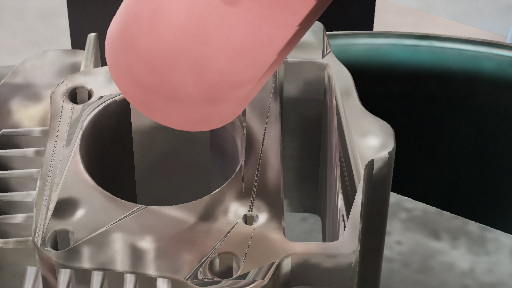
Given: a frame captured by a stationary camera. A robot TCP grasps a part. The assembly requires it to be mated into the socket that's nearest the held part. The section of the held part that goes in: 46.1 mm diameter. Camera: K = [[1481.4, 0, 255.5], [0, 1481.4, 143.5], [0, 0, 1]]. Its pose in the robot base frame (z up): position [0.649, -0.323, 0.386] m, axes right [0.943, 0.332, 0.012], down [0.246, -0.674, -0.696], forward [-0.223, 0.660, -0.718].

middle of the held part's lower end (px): (181, 61)
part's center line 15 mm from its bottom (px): (199, 34)
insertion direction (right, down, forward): [-0.01, 0.70, 0.72]
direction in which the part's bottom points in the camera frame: [-0.38, 0.46, 0.80]
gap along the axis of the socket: 21 mm
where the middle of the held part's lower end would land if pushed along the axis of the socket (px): (182, 112)

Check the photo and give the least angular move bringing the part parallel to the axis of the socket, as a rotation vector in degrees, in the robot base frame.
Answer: [-6, -25, 0]

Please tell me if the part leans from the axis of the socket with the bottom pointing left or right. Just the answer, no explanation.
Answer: left

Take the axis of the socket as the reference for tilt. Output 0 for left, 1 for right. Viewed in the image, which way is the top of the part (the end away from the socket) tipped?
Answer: 1

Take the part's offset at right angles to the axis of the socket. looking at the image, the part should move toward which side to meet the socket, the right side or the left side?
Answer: the left side

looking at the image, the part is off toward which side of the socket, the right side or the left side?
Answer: the right side

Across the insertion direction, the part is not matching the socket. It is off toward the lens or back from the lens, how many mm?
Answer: Back from the lens, 13 mm.

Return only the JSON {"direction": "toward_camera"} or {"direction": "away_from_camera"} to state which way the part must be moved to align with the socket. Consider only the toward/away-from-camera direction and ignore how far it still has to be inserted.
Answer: {"direction": "toward_camera"}

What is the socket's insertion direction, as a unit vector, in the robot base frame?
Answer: [0.00, 0.00, -1.00]

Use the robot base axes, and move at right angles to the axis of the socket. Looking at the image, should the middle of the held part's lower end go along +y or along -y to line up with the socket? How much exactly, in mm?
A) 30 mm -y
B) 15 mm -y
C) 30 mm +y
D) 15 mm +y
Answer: B

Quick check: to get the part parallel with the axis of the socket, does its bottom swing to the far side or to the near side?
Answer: near side

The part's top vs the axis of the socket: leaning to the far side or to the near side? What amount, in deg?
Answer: 16° to the near side
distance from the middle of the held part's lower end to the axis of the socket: 15 mm
